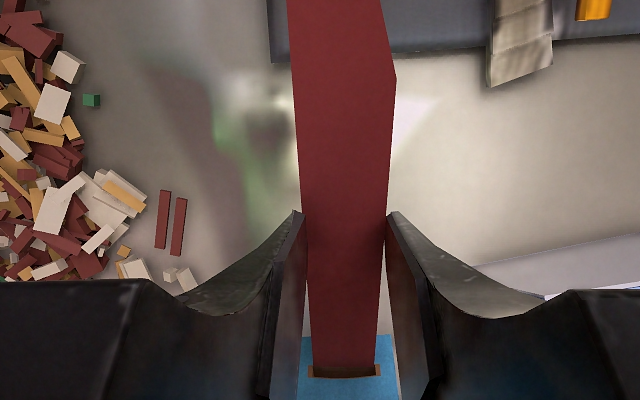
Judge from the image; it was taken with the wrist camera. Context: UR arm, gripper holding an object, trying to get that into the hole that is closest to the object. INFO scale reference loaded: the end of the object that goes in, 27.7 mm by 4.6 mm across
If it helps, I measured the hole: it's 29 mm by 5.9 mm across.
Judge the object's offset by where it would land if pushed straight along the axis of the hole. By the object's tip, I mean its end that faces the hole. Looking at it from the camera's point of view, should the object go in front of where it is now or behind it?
front
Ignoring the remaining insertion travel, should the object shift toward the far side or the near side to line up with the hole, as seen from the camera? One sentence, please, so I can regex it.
It should shift toward the near side.
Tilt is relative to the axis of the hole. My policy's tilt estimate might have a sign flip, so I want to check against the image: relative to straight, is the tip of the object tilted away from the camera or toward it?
The tip is tilted toward the camera.
